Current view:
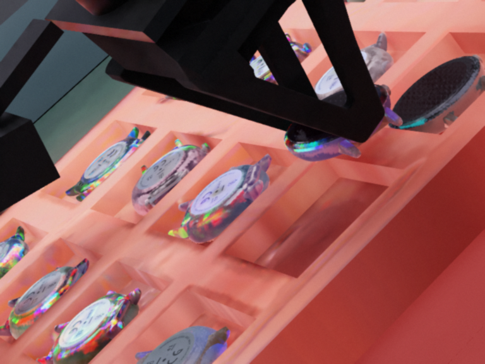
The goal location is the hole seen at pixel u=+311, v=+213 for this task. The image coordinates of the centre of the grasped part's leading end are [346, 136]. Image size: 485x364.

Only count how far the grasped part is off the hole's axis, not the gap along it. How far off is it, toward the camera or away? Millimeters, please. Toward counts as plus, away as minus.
-11.3 mm
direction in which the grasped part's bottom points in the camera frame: [0.46, 0.82, 0.35]
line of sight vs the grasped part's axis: 69°
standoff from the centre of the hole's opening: 10.8 mm
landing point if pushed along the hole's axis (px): [362, 157]
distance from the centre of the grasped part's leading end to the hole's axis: 30.2 mm
